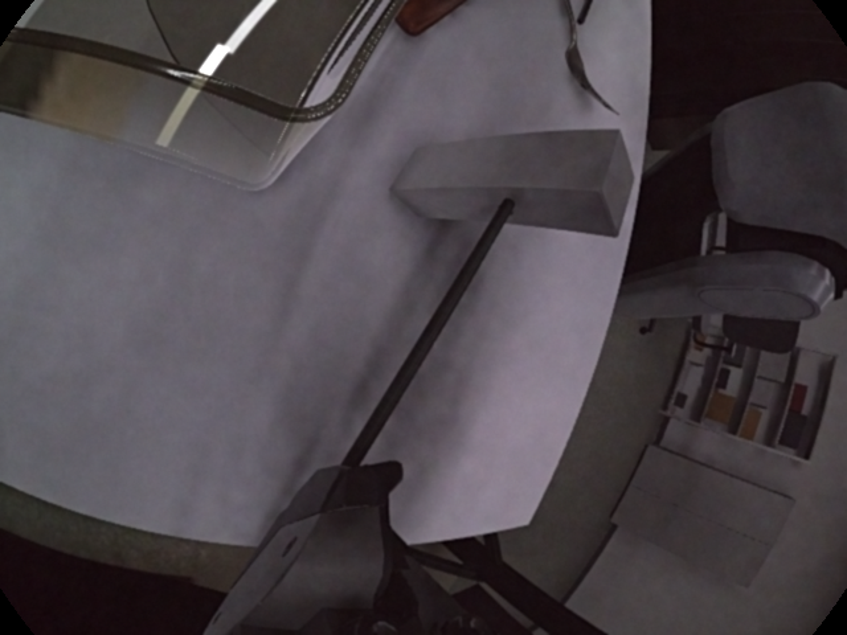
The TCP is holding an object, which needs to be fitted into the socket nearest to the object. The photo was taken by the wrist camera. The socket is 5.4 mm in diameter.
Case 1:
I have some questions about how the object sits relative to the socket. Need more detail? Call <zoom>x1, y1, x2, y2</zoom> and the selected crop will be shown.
<zoom>430, 150, 570, 290</zoom>
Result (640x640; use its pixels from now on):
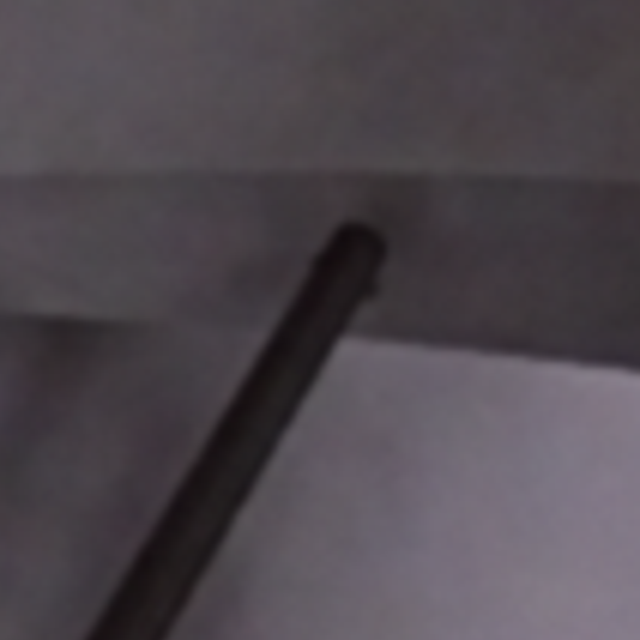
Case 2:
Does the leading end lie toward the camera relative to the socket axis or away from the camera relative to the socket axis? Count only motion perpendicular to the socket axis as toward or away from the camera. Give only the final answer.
toward
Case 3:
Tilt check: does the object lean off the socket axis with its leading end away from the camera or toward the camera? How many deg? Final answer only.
0 degrees
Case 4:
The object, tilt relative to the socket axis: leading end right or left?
right
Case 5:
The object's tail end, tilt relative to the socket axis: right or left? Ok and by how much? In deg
left, 4 degrees
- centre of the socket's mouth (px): (344, 276)
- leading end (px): (367, 232)
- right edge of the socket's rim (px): (378, 293)
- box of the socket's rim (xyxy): [310, 253, 379, 299]
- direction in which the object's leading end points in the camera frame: [0.52, -0.85, 0.11]
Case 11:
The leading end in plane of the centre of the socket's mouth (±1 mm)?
yes
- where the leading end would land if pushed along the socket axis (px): (369, 228)
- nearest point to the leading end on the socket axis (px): (343, 280)
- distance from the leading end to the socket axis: 8 mm
